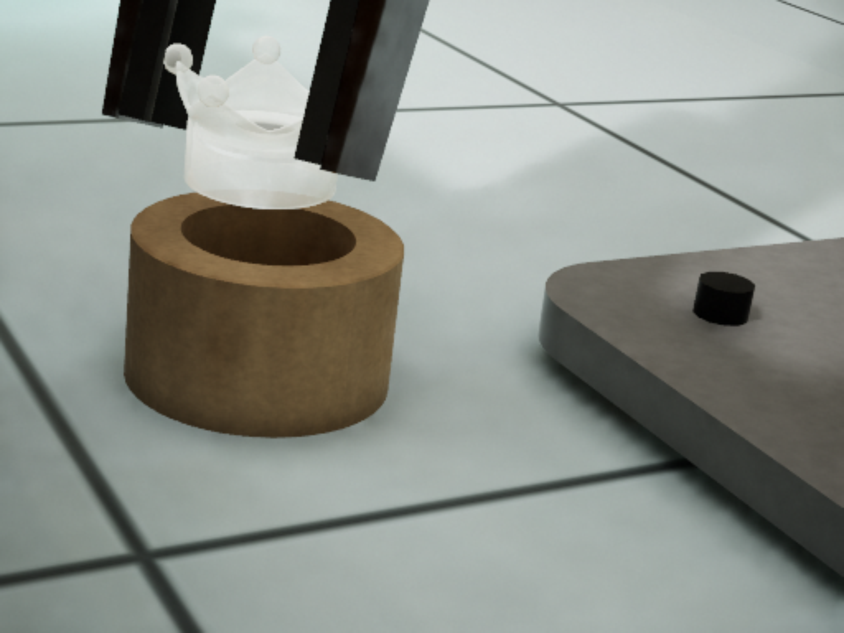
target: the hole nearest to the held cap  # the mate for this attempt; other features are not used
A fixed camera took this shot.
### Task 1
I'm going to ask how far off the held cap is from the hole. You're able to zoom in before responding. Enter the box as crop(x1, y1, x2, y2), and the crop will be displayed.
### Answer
crop(70, 0, 420, 350)
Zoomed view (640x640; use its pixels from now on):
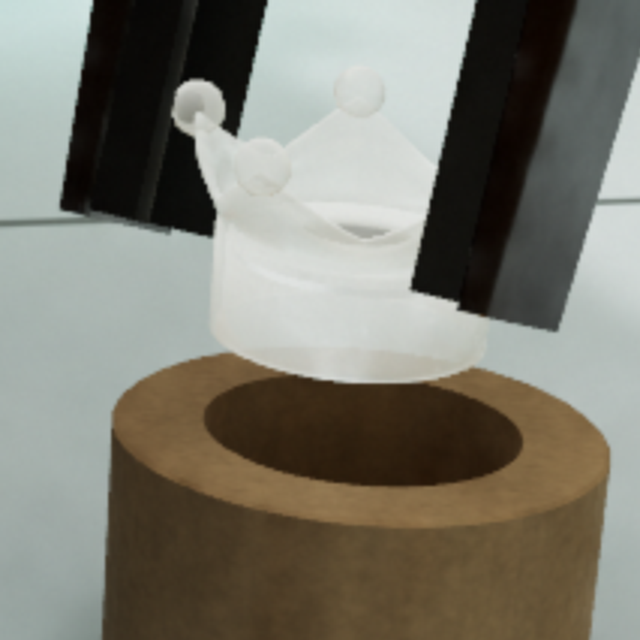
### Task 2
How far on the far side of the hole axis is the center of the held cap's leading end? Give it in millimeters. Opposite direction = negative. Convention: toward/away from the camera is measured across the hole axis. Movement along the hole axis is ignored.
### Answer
-1.2
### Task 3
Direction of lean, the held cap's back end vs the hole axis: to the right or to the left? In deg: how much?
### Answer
0 degrees
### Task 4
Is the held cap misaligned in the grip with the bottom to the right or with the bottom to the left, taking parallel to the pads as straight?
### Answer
left
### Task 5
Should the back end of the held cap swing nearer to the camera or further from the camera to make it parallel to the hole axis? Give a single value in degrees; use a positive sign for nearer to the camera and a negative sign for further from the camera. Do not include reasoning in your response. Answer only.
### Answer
0
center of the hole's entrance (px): (364, 427)
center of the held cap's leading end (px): (348, 335)
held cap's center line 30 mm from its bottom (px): (366, 125)
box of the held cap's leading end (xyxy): [209, 291, 486, 384]
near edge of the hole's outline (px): (360, 485)
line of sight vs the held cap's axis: 71 degrees
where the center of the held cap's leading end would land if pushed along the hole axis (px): (341, 428)
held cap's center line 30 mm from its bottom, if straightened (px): (365, 125)
